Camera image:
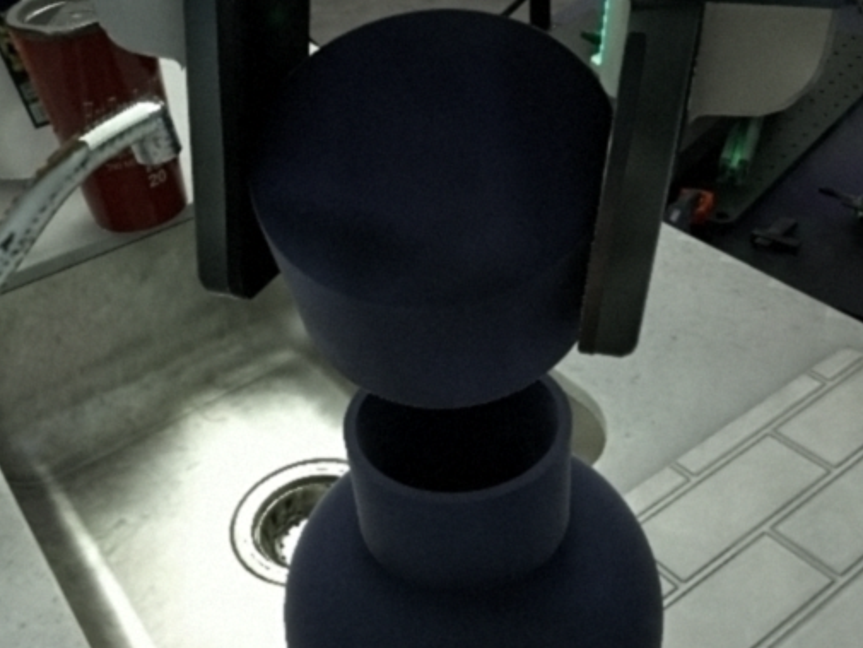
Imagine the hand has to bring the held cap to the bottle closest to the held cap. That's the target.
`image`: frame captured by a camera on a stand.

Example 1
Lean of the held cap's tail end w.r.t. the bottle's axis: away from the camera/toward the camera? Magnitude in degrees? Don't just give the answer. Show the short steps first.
If it were straight, the held cap would be seen about 57° from end-on
It's seen about 33° from end-on
Its tail end leans 57 - 33 = 24° toward the camera, so its leading end points away from the camera
Answer: toward, 24°
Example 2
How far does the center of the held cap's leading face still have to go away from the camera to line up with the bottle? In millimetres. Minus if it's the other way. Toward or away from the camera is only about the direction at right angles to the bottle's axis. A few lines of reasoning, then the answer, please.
Leading end at (446, 273), bottle at (456, 418)
Gap along the axis ≈ 27.3 mm
Pushed straight on, it lands at (457, 417)
Its miss has a component of 0.9 px away from the camera
Scale that way ≈ 4.23 px/mm
Offset = 0.9 / 4.23 = 0.2 mm
Answer: -0.2
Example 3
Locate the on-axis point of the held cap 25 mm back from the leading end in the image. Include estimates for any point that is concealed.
(430, 154)
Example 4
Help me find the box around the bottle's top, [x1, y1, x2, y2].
[343, 347, 571, 502]
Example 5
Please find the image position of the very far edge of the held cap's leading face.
(435, 153)
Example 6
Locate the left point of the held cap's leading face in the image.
(297, 288)
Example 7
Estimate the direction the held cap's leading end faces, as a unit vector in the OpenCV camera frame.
[0.11, 0.41, 0.90]
